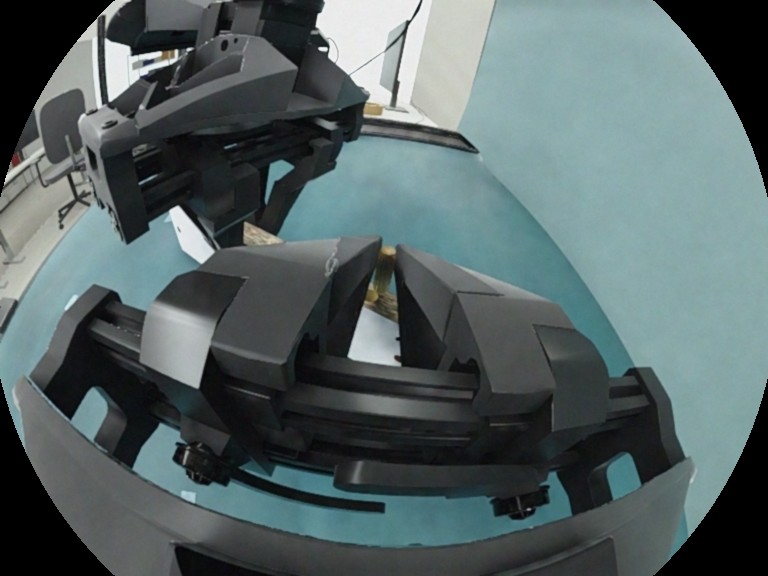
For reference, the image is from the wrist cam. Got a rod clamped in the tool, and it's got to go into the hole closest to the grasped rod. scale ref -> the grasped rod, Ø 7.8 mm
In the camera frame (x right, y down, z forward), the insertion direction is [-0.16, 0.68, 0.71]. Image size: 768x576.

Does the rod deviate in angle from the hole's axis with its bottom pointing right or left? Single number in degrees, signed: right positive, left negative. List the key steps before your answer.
Bottom at (380, 290)
20 mm back along its center line: (386, 258)
If it were straight, that would be at (387, 258)
The difference has a component of 0.6 px left
At about 2.37 px/mm, that's 0.6 / 2.37 = 0.3 mm
Its rear end leans asin(0.3 / 20) = 1° that way, so its bottom points right
Answer: 1
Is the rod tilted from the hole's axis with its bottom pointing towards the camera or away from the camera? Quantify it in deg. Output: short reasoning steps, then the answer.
If it were straight, the rod would be seen about 44° from end-on
It's seen about 43° from end-on
Its rear end leans 44 - 43 = 1° towards the camera, so its bottom points away from the camera
Answer: 1° away
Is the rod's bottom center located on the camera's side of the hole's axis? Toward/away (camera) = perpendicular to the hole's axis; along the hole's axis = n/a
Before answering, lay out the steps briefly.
Bottom at (380, 290), hole at (369, 295)
Gap along the axis ≈ 3.3 mm
Pushed straight in, it lands at (379, 295)
Its miss has a component of 2.5 px away from the camera
Scale that way ≈ 1.54 px/mm
Offset = 2.5 / 1.54 = 1.6 mm
Answer: No
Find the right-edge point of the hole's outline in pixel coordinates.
(377, 297)
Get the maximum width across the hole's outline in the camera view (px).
17
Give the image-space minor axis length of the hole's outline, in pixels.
12
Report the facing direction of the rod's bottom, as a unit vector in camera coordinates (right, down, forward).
[-0.15, 0.68, 0.72]
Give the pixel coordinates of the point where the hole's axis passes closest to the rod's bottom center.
(370, 290)
